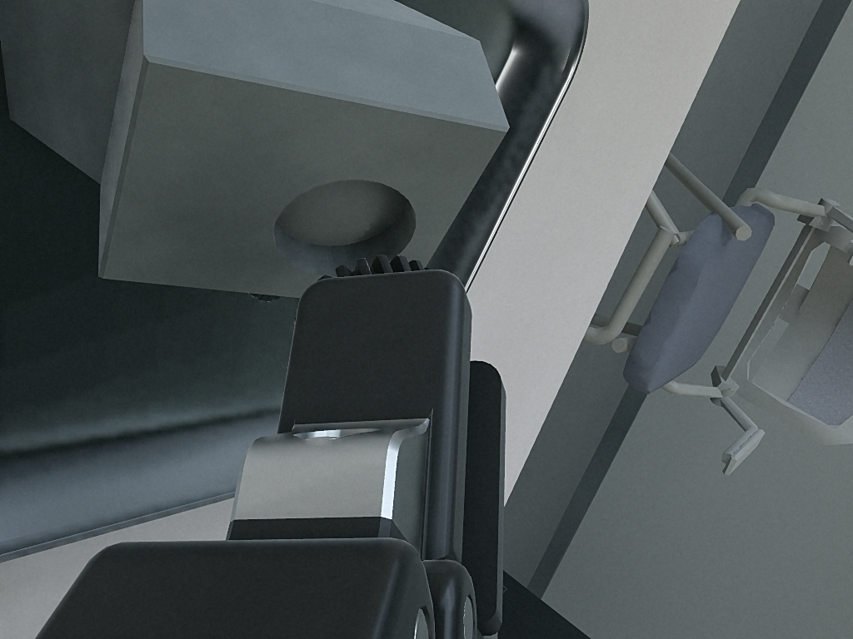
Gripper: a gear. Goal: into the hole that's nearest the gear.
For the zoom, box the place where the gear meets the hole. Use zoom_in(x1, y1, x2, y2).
zoom_in(100, 0, 480, 380)
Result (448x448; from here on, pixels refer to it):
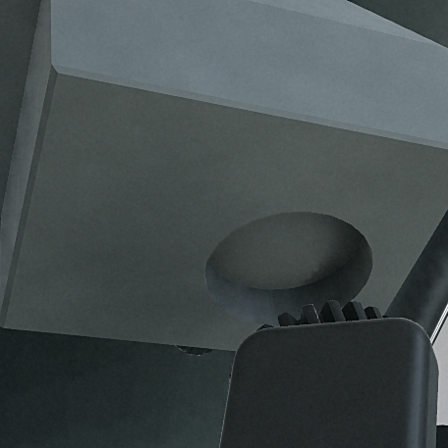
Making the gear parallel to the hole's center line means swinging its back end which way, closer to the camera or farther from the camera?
farther
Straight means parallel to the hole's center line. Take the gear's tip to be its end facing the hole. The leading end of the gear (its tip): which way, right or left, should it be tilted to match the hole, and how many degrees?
Right, 7°
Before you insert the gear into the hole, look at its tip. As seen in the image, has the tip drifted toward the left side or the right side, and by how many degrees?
The left side, 7 degrees
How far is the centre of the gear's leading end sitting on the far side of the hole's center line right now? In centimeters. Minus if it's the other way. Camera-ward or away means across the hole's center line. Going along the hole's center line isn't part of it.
-0.7
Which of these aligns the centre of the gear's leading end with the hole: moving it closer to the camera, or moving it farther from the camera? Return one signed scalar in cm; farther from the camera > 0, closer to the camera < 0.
0.7
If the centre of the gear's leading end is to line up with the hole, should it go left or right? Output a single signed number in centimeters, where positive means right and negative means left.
-0.1
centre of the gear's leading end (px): (314, 359)
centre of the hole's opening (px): (289, 272)
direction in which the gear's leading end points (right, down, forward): [-0.31, -0.75, 0.58]
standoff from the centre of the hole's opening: 2.1 cm
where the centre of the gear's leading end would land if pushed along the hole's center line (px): (291, 235)
